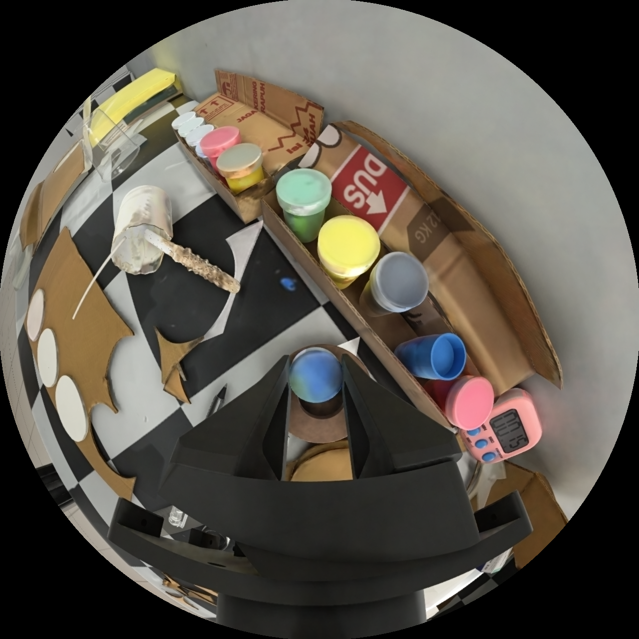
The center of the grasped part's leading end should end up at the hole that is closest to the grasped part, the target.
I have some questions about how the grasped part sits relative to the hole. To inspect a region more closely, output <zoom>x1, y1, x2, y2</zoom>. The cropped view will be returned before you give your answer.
<zoom>220, 300, 410, 490</zoom>
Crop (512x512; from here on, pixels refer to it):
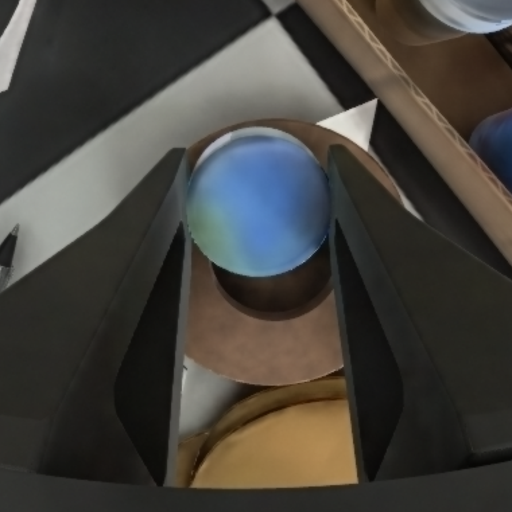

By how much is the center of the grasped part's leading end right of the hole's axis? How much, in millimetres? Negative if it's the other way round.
-4.3

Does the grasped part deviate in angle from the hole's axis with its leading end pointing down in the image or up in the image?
Up

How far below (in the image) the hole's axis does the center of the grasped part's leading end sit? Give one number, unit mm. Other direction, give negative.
-14.7
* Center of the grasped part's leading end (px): (257,193)
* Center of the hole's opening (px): (276,258)
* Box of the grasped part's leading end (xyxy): [188, 126, 325, 257]
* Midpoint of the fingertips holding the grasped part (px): (258,169)
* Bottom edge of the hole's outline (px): (276,321)
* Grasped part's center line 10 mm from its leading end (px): (259,206)
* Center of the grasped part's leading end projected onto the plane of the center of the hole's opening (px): (256,192)
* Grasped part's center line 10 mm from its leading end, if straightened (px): (259,198)
